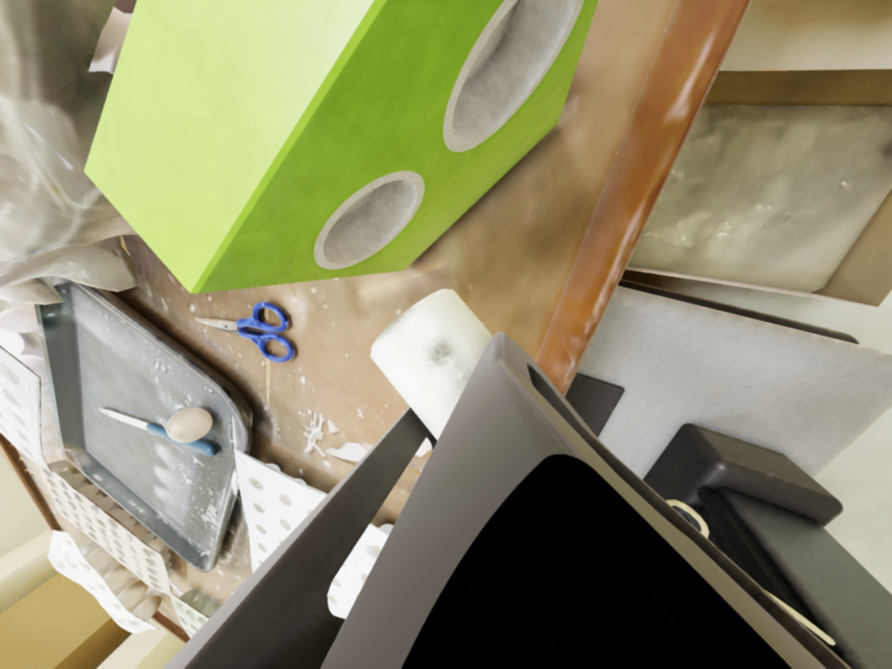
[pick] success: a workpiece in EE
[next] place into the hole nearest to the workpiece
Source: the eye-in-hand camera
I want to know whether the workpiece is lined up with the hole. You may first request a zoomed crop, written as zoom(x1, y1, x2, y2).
zoom(130, 130, 460, 460)
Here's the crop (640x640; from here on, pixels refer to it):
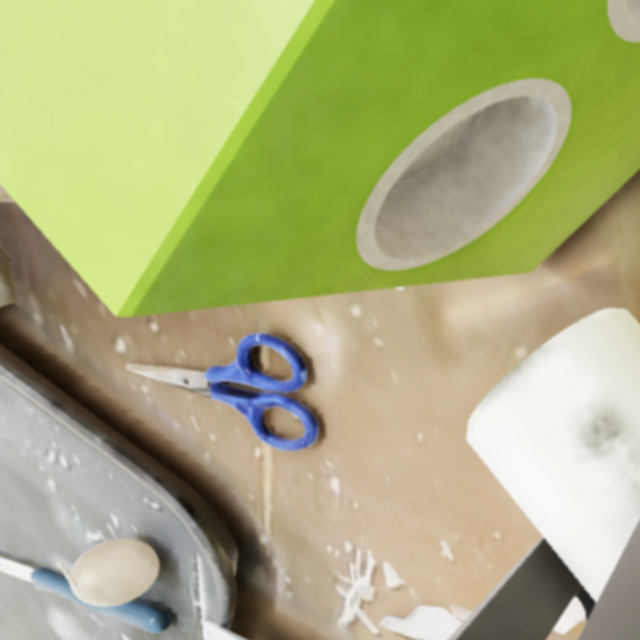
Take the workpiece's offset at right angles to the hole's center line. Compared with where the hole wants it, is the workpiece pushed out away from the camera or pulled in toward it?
Pushed out
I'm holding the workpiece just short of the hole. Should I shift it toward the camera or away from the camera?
I should shift it toward the camera.
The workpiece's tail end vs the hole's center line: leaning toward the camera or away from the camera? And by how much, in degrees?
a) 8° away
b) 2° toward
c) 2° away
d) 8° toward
d
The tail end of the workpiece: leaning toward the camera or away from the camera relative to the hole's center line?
Toward
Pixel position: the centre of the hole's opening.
(472, 186)
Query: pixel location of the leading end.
(545, 370)
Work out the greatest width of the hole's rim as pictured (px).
224 px
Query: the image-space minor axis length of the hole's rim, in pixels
99 px
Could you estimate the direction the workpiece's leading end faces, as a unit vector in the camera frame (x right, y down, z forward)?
[-0.64, -0.77, 0.07]
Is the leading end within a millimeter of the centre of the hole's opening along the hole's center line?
No
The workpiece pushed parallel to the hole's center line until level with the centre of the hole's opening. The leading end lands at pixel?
(430, 228)
